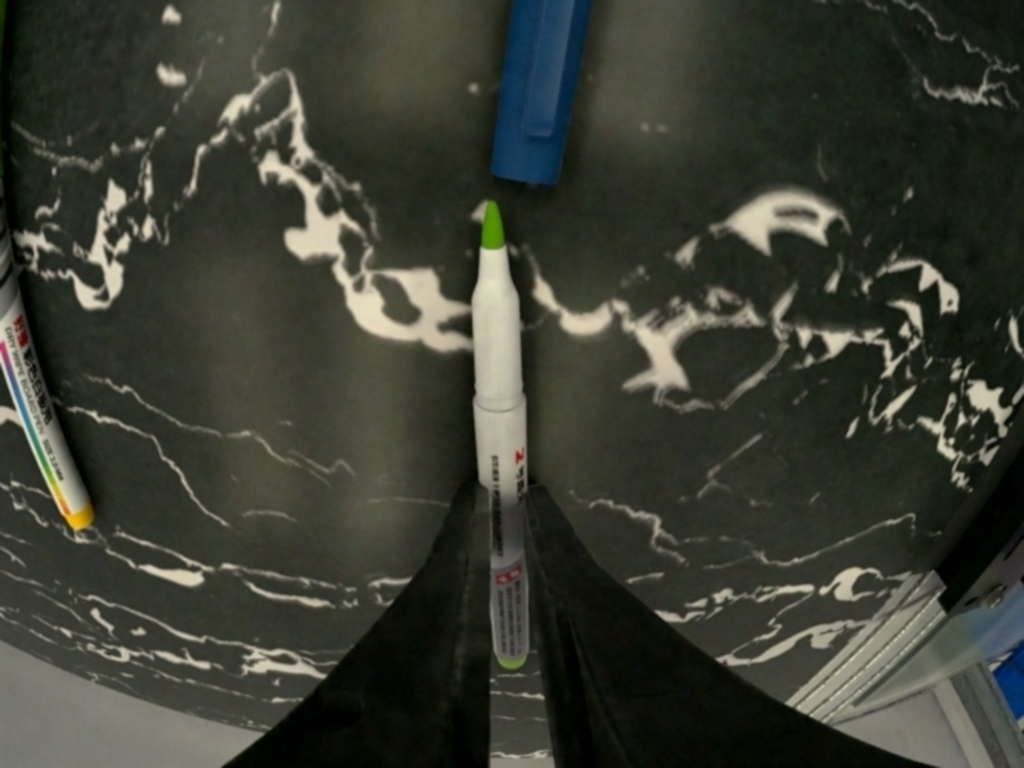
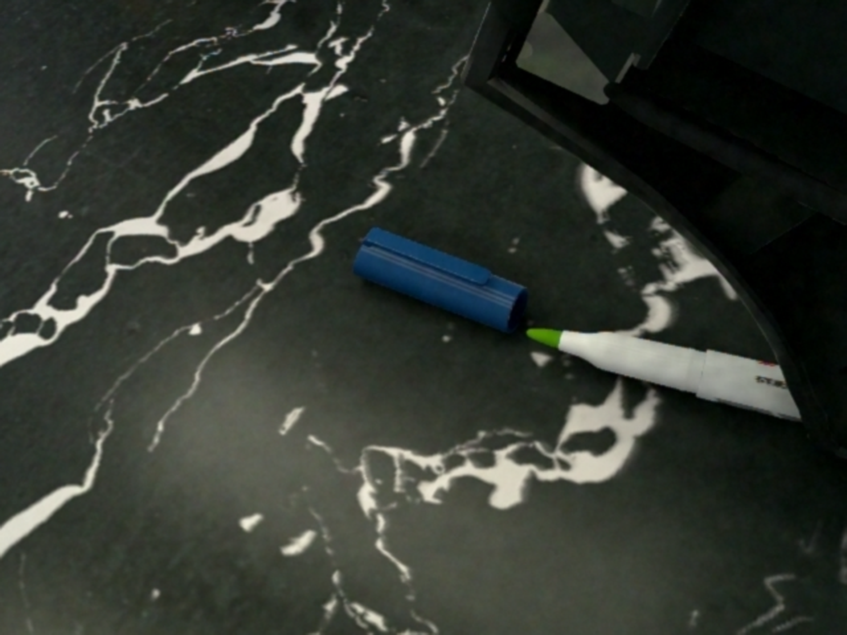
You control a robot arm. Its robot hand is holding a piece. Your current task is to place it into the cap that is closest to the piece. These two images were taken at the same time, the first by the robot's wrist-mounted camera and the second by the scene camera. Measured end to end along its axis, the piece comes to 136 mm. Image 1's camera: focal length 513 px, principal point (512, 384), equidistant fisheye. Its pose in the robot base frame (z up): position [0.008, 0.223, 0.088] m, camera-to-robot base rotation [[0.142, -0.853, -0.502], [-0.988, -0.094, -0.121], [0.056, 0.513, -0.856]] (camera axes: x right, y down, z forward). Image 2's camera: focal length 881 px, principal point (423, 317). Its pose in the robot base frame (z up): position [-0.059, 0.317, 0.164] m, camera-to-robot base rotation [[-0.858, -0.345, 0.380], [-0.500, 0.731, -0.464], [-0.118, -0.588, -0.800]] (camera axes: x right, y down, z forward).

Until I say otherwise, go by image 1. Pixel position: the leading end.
(491, 201)
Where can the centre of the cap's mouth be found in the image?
(524, 177)
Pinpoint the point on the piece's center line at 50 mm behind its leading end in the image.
(502, 451)
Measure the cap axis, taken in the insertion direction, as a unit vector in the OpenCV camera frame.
[0.14, -0.85, -0.51]
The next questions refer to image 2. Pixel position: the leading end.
(526, 332)
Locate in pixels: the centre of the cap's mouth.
(517, 310)
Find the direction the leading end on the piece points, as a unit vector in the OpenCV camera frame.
[-0.93, -0.22, 0.30]
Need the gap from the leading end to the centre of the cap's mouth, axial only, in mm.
4.5 mm
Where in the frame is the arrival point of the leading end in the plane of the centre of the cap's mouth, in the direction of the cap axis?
(508, 324)
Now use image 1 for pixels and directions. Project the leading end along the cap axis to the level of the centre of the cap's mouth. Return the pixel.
(495, 173)
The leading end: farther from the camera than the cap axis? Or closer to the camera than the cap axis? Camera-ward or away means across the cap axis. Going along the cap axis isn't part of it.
closer
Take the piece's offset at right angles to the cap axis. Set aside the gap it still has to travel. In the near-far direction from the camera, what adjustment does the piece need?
Move it farther from the camera.
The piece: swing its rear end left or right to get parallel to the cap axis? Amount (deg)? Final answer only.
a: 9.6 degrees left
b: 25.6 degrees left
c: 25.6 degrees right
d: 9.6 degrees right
a
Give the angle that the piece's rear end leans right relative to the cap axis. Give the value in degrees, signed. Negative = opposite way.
9.6
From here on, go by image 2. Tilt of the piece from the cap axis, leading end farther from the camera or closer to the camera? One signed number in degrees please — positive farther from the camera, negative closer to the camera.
-5.1
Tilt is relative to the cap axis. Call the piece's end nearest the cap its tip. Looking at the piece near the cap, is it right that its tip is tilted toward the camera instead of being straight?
Yes
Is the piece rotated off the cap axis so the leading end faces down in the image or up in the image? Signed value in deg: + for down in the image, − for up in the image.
8.1
